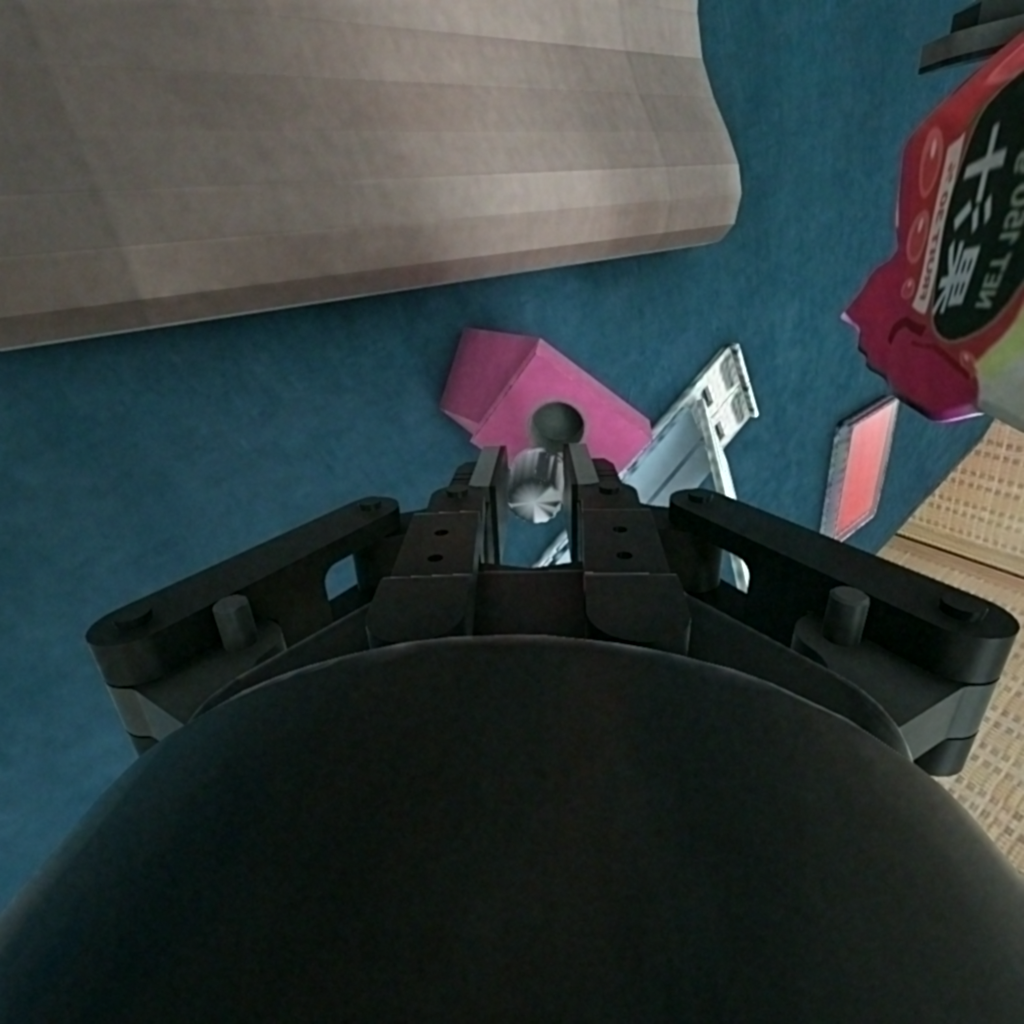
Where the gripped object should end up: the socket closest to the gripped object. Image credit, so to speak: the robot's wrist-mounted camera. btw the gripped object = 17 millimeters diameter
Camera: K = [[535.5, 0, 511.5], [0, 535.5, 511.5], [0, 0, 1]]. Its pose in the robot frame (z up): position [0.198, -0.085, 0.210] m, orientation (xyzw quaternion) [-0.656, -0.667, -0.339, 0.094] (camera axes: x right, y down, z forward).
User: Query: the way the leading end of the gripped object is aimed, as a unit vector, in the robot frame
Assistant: [-0.27, 0.62, -0.73]
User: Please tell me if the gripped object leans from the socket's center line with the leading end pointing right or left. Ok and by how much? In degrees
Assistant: Left, 1°
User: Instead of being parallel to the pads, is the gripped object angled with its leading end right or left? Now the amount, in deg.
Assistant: Right, 5°
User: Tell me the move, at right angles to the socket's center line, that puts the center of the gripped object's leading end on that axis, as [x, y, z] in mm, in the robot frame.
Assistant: [-2.4, 2.2, 2.8]
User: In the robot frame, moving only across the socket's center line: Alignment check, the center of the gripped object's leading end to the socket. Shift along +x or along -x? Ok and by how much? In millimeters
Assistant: -x, 2 mm
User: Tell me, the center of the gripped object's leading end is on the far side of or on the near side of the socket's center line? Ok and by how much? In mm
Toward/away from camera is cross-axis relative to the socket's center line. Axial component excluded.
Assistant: Far side, 3 mm
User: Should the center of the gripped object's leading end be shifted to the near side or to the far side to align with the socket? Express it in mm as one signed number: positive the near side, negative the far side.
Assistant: 3
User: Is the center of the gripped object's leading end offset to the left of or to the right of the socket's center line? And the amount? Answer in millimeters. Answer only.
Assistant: Left, 3 mm
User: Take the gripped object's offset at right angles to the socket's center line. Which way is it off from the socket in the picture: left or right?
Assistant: Left
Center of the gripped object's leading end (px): (538,470)
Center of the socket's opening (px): (556,428)
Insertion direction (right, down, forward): [0.13, -0.54, 0.83]
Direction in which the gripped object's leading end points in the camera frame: [0.12, -0.56, 0.82]
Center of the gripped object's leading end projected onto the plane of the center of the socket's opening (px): (546,433)
